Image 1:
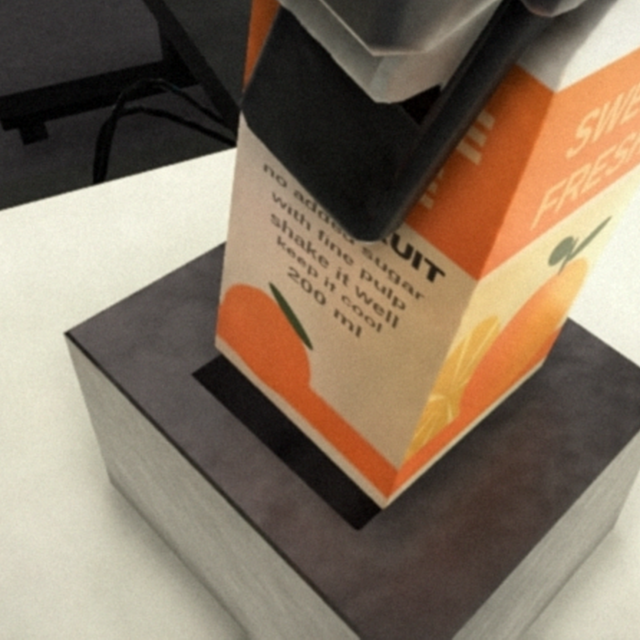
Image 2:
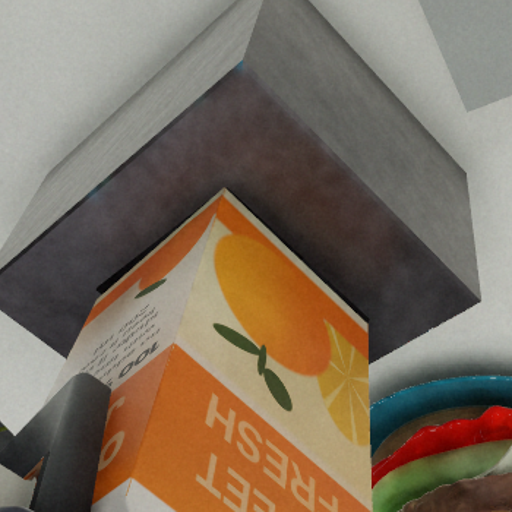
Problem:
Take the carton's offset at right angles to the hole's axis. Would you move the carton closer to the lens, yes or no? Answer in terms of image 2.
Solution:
No
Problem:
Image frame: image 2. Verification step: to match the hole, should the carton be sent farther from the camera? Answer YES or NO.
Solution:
YES
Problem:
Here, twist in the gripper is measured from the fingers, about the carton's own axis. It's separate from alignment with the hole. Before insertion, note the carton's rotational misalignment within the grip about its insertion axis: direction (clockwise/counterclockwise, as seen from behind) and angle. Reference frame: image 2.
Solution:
Clockwise, 3°
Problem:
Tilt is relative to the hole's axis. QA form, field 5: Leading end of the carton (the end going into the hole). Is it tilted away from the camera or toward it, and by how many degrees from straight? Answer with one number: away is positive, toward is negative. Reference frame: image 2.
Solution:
8°
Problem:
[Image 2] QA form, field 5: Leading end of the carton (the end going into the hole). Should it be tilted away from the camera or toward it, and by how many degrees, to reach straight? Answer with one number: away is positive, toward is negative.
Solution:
-8°
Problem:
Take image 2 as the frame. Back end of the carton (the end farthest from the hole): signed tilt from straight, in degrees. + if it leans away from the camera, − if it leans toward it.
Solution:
-8°
